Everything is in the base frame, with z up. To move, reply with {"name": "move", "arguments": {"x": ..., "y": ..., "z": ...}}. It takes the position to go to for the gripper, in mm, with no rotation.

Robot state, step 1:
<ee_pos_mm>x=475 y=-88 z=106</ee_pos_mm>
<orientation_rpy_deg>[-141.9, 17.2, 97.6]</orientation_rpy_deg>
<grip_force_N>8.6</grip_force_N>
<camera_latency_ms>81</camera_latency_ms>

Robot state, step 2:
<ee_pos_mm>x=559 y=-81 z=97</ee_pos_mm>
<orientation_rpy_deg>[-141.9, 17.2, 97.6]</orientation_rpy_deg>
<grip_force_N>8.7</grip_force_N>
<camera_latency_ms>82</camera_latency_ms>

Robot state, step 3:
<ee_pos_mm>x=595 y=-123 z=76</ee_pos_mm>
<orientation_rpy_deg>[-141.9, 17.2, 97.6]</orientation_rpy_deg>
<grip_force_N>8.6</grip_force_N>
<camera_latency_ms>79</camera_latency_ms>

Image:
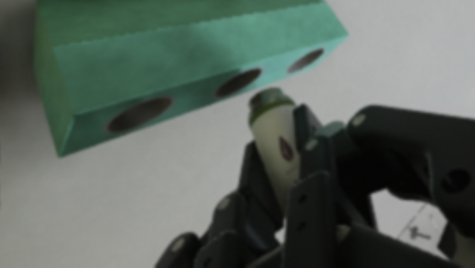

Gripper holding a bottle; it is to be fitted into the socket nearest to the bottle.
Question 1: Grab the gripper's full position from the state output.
x=595 y=-123 z=76
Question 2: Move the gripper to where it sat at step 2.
{"name": "move", "arguments": {"x": 559, "y": -81, "z": 97}}
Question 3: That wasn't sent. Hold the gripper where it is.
{"name": "move", "arguments": {"x": 595, "y": -123, "z": 76}}
